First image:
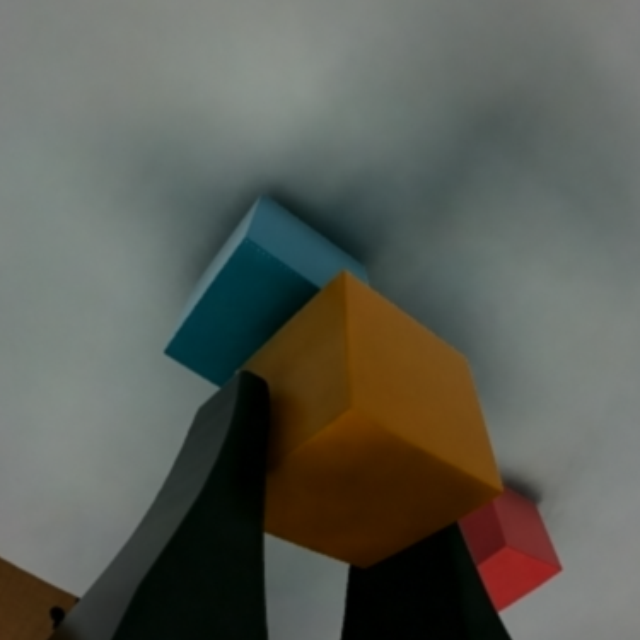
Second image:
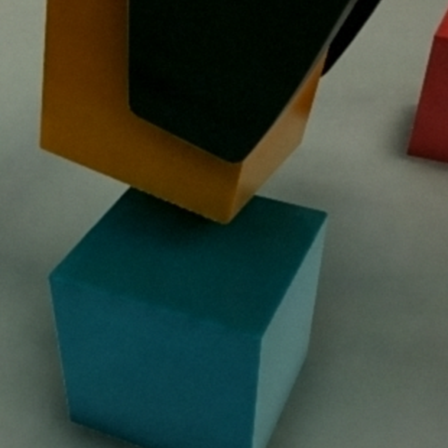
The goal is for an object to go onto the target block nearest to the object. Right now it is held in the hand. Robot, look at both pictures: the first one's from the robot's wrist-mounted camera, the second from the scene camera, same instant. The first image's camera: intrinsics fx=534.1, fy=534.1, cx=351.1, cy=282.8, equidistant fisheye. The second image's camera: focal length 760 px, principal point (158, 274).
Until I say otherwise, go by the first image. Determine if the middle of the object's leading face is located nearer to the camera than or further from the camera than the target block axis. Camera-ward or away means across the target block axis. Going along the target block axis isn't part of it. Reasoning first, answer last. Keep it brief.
The first image: leading end at (350, 365), target block at (266, 343)
The second image: leading end at (176, 146), target block at (194, 240)
Let g be the gap along the axis, d the offset away from the first image's camera, and s the offset to the right in the first image
s ≈ 20.7 mm
In the first image it looks 2.5 mm out along the axis: 0.53 g + 0.84 d - 0.12 s = 2.5
In the second image it looks 18.7 mm out along the axis: 0.81 g + 0.13 d + 0.57 s = 18.7
Solving: g = 8.4 mm, d = 0.6 mm
Answer: Further

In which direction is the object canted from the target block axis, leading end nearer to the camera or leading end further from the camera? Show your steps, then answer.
If it were straight, the object would be seen about 34° from end-on
It's seen about 43° from end-on
Its rear end leans 43 - 34 = 9° further from the camera, so its leading end points nearer to the camera
Answer: Nearer

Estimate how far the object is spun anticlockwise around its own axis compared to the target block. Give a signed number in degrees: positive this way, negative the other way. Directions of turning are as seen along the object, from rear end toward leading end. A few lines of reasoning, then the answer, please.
Across its leading end, its midline runs from (284, 323) to (408, 401)
Matched to the target block, that would run from (281, 325) to (411, 399)
So it's rolled about 3° clockwise
Answer: -3

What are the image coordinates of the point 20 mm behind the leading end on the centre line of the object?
(354, 429)

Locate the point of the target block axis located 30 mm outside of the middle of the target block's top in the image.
(256, 419)

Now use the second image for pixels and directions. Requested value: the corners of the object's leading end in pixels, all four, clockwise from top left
(35, 148), (138, 85), (301, 144), (226, 227)

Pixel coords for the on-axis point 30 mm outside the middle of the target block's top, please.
(197, 90)

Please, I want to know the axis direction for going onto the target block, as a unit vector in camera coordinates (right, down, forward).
[0.02, 0.78, 0.62]

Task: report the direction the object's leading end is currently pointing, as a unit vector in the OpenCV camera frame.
[-0.14, 0.78, 0.60]

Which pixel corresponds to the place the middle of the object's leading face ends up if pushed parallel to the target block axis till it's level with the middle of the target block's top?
(176, 182)

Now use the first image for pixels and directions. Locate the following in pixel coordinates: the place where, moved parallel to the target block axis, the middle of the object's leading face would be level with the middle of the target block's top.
(348, 347)

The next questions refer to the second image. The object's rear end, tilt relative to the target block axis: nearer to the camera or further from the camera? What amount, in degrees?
1° further

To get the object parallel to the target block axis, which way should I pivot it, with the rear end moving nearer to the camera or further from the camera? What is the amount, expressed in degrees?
1° nearer

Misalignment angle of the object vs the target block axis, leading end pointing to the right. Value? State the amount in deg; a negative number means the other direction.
-9

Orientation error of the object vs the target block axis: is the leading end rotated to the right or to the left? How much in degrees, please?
9° left
